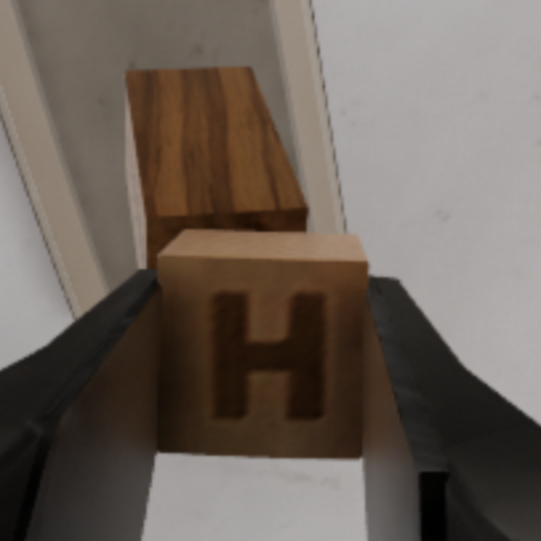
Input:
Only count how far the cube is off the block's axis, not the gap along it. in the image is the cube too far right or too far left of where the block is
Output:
too far right

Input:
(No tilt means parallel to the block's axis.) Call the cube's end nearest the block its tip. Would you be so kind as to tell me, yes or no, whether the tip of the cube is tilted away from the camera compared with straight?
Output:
Yes

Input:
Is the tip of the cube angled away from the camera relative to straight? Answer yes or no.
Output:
yes

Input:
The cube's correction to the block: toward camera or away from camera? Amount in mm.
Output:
Away from camera, 1 mm.

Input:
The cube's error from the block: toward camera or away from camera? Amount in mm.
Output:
Toward camera, 1 mm.

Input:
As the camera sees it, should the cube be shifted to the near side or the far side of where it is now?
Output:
the far side

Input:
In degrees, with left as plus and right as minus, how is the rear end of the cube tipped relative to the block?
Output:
+7°

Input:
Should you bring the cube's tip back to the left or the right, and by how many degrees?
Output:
The left, 7°
